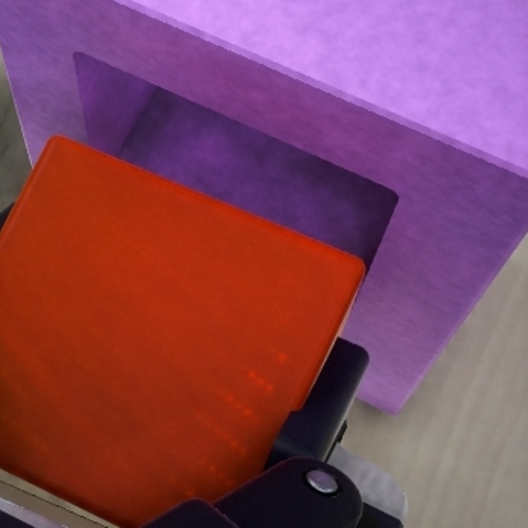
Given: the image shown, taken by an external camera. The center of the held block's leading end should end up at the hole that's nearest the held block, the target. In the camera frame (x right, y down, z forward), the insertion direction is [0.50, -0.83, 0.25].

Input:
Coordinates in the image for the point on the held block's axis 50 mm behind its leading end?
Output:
(84, 505)
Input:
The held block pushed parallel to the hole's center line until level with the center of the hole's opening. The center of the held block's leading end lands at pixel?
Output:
(231, 200)
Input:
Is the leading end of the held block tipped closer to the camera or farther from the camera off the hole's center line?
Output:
closer
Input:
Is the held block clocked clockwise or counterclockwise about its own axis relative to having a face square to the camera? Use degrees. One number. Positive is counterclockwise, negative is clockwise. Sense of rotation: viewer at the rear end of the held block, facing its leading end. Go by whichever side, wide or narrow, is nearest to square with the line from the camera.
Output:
8
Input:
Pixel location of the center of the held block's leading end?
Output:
(211, 236)
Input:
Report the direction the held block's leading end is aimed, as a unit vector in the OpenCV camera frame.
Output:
[0.44, -0.88, 0.16]
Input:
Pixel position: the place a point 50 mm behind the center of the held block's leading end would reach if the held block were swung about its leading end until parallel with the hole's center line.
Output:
(66, 493)
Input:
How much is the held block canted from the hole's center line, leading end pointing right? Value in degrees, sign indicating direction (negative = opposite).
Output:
-4
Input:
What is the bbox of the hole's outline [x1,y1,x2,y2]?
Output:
[71, 46, 401, 313]
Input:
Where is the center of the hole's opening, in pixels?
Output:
(223, 191)
